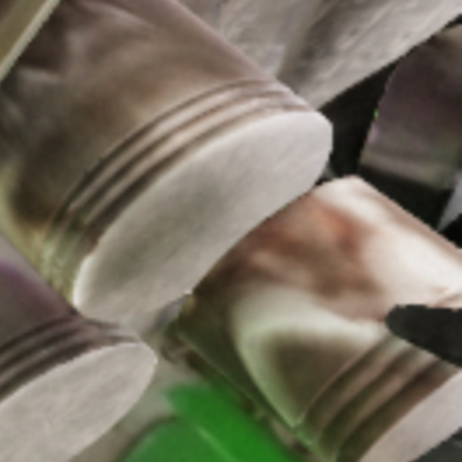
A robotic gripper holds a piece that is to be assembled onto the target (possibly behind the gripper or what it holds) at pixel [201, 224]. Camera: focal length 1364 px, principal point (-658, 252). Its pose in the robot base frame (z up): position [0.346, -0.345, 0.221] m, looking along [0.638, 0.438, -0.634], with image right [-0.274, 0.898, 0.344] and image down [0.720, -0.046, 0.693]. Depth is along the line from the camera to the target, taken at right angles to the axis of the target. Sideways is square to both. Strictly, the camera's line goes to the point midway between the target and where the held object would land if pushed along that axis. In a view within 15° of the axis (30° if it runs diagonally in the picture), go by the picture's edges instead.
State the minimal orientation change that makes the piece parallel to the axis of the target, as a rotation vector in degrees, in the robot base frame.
[4, 2, 0]
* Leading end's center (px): (267, 260)
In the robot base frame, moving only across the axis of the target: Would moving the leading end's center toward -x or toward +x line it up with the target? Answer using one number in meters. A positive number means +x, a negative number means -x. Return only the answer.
0.0062
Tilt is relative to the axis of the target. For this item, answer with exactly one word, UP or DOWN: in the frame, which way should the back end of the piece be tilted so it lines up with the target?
DOWN
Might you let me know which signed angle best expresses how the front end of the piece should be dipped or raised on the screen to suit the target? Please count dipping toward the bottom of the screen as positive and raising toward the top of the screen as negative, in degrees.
-4°
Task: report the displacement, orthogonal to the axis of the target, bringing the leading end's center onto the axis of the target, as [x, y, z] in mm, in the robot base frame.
[6.2, 3.6, 0.0]
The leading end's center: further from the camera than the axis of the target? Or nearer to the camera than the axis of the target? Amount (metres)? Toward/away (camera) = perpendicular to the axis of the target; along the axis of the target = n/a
Hard to tell from this view: probably between 0.0140 m nearer and 0.0030 m nearer. A closer look or another angle would help.
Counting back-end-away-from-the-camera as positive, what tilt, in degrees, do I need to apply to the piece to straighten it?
-3 degrees
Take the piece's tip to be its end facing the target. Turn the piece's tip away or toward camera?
away
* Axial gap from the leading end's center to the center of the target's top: 0.0204 m
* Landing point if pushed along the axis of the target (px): (208, 207)
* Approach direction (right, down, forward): [-0.34, -0.69, 0.63]
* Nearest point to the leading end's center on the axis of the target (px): (259, 276)
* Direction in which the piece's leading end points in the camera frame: [-0.42, -0.66, 0.62]
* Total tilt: 5°
